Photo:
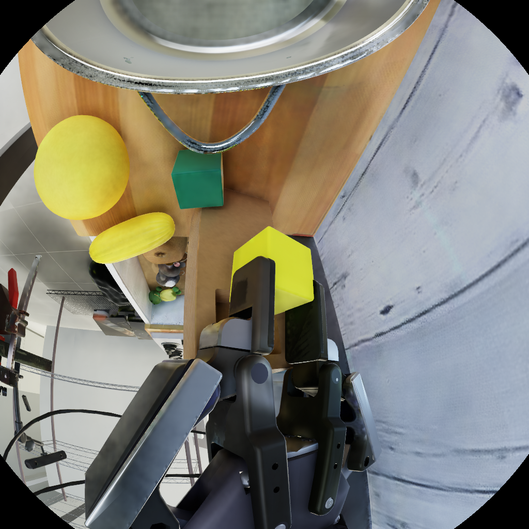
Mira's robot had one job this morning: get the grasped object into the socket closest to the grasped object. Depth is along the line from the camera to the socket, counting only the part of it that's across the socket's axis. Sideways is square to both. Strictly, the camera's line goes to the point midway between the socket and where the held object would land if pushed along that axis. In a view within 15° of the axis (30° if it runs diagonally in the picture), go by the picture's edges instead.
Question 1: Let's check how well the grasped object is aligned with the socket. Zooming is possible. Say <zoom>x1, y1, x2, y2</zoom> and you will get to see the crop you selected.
<zoom>110, 160, 330, 380</zoom>
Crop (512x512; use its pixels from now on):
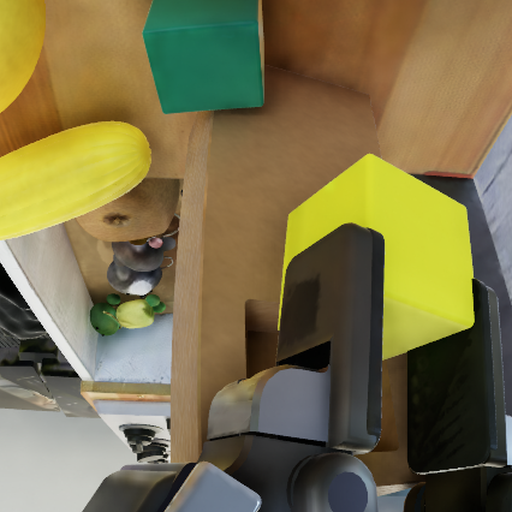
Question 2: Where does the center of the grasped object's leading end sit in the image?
[334, 288]
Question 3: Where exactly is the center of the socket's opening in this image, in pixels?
[322, 376]
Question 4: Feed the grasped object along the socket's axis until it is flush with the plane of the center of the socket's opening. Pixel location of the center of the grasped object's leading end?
[323, 301]
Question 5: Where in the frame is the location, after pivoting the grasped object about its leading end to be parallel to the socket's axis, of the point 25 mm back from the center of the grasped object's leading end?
[388, 230]
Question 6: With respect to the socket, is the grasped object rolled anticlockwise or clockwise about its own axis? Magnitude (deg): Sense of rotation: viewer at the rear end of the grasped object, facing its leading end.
Clockwise, 5 degrees
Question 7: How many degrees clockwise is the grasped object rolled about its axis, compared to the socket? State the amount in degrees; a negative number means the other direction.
5
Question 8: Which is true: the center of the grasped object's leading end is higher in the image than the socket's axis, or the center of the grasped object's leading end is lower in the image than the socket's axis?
Higher
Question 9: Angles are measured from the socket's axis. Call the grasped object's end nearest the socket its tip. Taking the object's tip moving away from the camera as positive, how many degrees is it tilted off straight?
-5°
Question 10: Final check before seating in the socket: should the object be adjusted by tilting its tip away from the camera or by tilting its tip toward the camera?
It should be adjusted by tilting its tip 5° away from the camera.
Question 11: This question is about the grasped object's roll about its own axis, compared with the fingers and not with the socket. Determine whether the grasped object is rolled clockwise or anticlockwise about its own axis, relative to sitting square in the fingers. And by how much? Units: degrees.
Anticlockwise, 1 degree
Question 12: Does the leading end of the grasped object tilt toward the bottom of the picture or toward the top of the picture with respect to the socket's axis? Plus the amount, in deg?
Up, 13 degrees
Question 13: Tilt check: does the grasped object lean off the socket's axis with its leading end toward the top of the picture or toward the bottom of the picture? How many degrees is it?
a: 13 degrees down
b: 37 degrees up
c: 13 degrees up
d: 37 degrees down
c
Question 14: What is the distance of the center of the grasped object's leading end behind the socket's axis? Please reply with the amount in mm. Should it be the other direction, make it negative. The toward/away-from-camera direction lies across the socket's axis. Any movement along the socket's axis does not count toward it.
14.7
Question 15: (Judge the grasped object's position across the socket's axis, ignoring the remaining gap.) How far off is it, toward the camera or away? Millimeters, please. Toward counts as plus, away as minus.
-14.7 mm
